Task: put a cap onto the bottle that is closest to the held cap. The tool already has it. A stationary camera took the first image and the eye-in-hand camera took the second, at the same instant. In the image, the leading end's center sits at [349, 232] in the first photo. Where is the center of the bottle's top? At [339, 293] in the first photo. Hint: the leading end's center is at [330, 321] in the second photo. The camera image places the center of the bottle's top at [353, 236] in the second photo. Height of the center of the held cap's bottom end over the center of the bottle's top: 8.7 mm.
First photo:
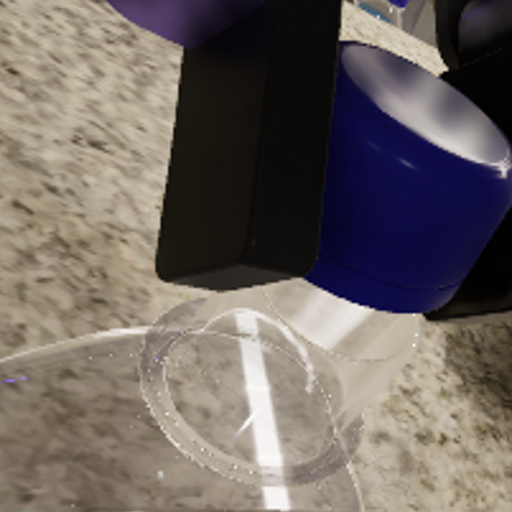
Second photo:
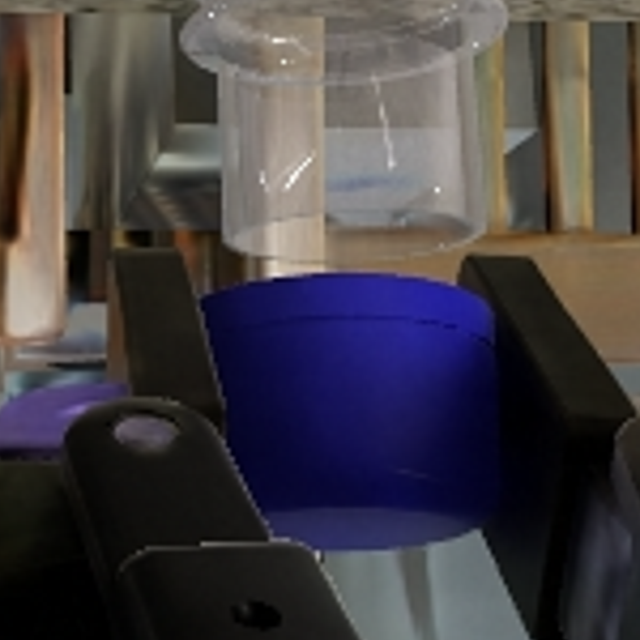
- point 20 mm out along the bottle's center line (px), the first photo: [425, 190]
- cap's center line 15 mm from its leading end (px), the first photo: [407, 137]
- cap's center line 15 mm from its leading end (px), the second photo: [337, 477]
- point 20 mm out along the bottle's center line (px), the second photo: [365, 442]
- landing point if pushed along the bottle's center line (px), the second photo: [325, 232]
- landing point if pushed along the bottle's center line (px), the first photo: [313, 276]

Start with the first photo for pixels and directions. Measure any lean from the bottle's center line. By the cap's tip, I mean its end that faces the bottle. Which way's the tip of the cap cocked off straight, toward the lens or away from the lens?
Toward

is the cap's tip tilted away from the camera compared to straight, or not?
no

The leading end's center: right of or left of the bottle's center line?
left

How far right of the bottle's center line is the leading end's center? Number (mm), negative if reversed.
-4

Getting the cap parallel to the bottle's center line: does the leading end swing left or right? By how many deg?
left, 6°
